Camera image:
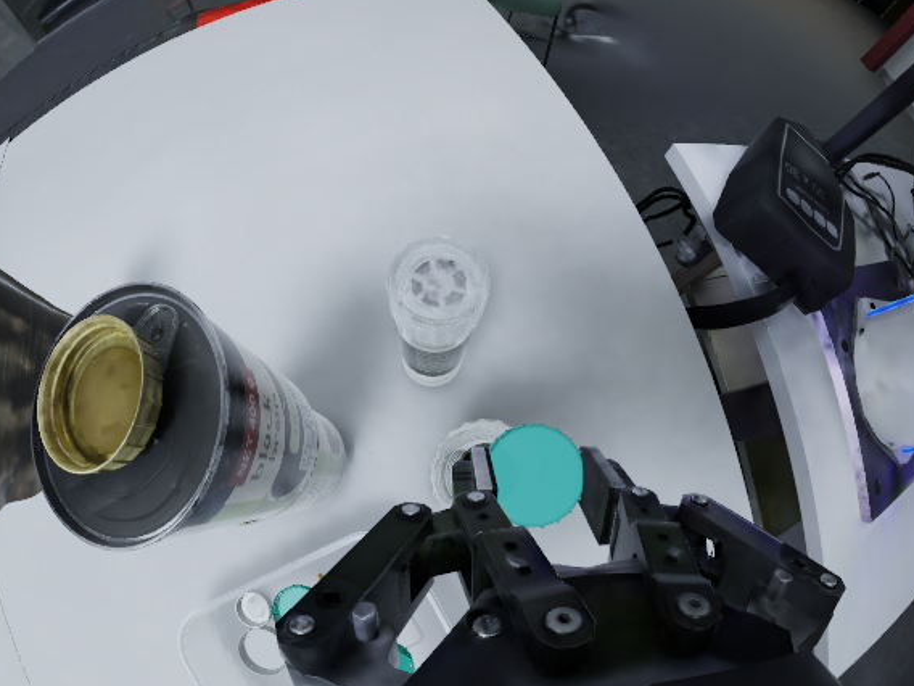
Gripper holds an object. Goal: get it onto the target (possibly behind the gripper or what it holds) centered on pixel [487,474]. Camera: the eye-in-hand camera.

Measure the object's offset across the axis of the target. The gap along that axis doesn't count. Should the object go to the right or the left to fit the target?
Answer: It should go to the left.
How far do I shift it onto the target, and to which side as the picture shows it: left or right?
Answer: 16.1 mm to the left
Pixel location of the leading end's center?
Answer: (530, 475)
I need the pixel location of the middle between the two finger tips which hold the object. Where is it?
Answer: (531, 471)
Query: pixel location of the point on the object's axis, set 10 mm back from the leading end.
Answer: (535, 476)
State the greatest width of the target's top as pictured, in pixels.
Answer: 114
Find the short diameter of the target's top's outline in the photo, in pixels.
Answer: 111
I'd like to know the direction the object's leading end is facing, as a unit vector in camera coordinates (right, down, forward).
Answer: [0.02, 0.09, 1.00]
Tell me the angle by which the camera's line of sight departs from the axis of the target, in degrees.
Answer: 8
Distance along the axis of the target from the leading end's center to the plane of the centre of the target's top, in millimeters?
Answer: Unclear from nearly end-on: probably 5 to 24 mm. A side view would help.
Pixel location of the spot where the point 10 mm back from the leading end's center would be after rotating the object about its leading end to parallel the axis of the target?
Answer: (537, 475)
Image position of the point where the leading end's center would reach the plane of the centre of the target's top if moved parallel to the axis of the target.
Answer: (525, 476)
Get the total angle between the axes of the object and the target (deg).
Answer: 4
